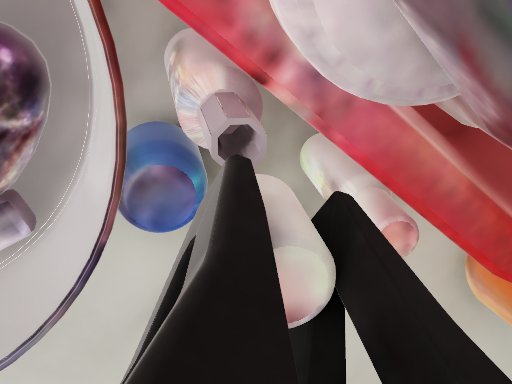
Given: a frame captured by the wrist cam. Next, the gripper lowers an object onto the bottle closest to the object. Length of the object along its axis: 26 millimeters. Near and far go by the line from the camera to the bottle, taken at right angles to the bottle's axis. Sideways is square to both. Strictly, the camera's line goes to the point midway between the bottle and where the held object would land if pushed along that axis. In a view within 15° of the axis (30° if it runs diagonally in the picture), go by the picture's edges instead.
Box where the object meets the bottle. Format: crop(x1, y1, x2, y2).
crop(120, 60, 380, 320)
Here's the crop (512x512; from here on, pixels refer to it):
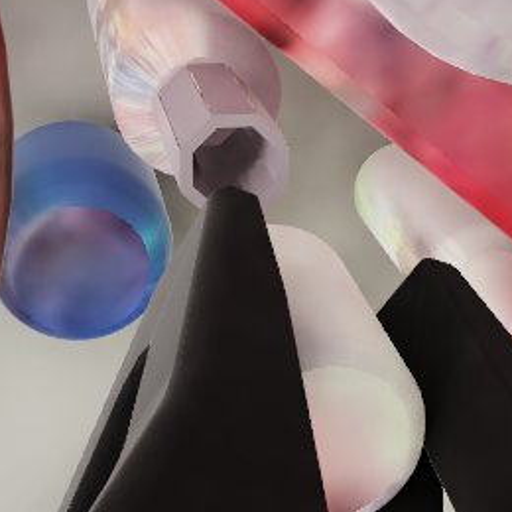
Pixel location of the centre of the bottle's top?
(234, 167)
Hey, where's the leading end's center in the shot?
(262, 301)
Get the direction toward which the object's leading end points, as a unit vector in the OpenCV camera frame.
[-0.18, -0.39, 0.90]
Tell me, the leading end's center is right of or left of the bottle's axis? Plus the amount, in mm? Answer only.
Left, 3 mm
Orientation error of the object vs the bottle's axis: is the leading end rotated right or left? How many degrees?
Right, 0.3°
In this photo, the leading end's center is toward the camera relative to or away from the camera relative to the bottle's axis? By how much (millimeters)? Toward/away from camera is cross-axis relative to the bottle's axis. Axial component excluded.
Away, 6 mm
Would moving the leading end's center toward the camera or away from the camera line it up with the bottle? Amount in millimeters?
Toward, 6 mm
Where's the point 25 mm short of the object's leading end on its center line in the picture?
(321, 439)
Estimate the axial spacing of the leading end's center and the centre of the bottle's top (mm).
20 mm
